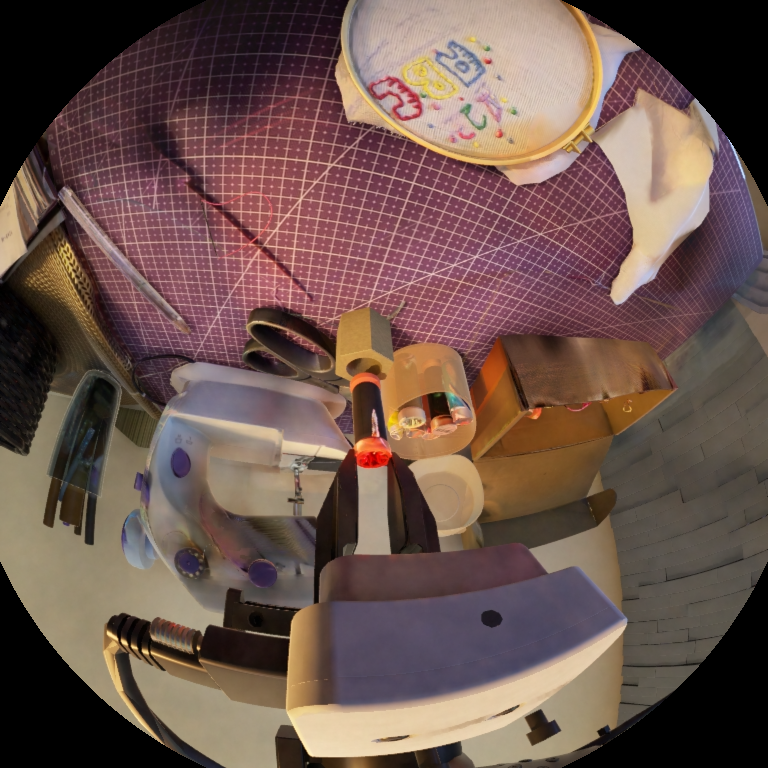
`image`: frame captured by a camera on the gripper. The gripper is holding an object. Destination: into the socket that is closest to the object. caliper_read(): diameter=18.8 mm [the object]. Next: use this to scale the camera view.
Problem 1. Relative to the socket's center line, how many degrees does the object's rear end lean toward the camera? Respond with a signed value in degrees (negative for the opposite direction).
14

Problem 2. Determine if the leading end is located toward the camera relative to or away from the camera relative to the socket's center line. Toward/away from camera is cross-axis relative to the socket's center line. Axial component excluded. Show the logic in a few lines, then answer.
Leading end at [365, 383], socket at [364, 368]
Gap along the axis ≈ 6.7 mm
Pushed straight in, it lands at [364, 374]
Its miss has a component of 6.3 px away from the camera
Scale that way ≈ 0.92 px/mm
Offset = 6.3 / 0.92 = 6.8 mm
Answer: away

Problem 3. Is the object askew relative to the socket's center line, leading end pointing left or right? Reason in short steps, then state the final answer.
Leading end at [365, 383]
50 mm back along its center line: [372, 451]
If it were straight, that would be at [368, 461]
The difference has a component of 3.8 px right
At about 1.91 px/mm, that's 3.8 / 1.91 = 2.0 mm
Its rear end leans asin(2.0 / 50) = 2° that way, so its leading end points left
Answer: left

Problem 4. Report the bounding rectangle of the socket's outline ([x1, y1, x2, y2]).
[346, 357, 382, 378]

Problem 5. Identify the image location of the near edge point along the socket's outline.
[363, 357]

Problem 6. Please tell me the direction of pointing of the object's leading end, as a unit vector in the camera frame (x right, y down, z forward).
[-0.11, -0.69, 0.72]
